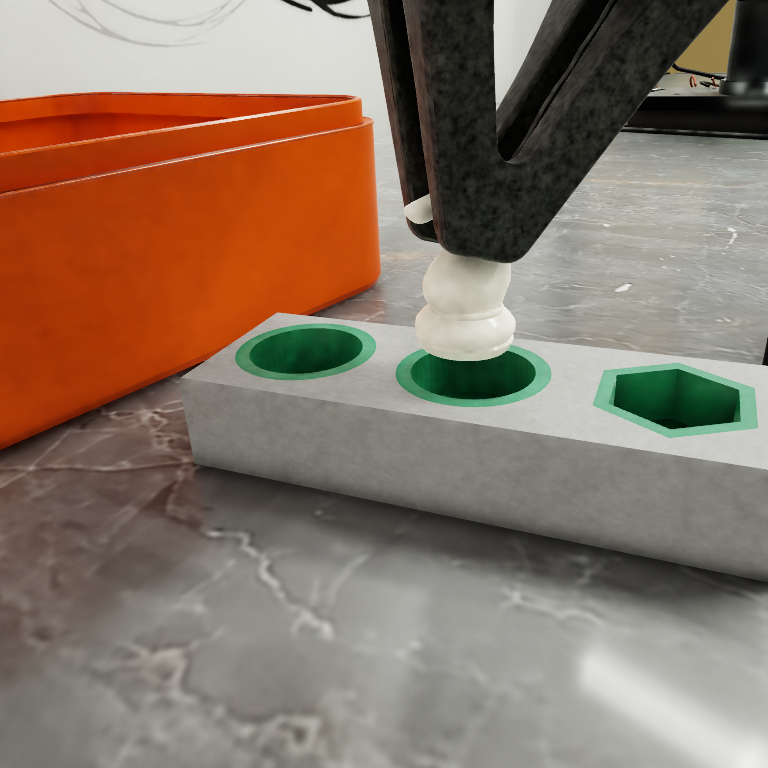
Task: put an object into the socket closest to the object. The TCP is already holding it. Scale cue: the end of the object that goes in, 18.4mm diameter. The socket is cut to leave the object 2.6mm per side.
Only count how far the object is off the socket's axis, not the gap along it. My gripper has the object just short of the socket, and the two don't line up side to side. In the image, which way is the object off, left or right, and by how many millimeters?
Left, 1.6 mm
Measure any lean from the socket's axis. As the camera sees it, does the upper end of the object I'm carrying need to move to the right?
No
